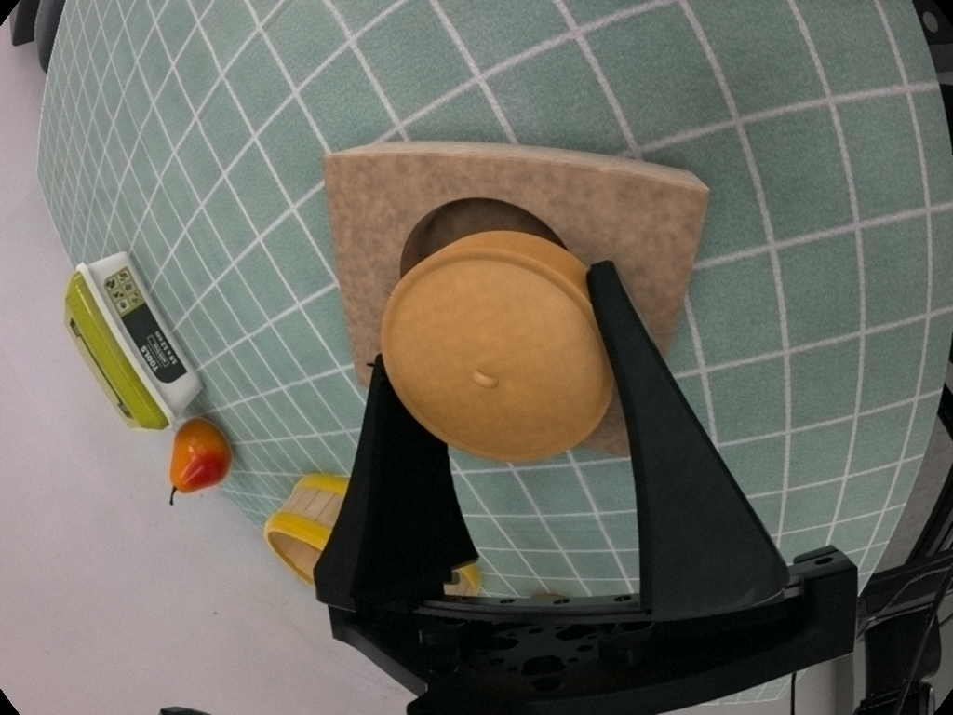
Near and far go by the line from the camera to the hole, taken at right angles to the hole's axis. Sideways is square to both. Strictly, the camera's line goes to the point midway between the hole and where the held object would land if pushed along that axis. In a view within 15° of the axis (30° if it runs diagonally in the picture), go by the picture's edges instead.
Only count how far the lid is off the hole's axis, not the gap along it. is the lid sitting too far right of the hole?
yes
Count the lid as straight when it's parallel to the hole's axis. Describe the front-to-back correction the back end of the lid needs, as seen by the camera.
Leaning away from the camera
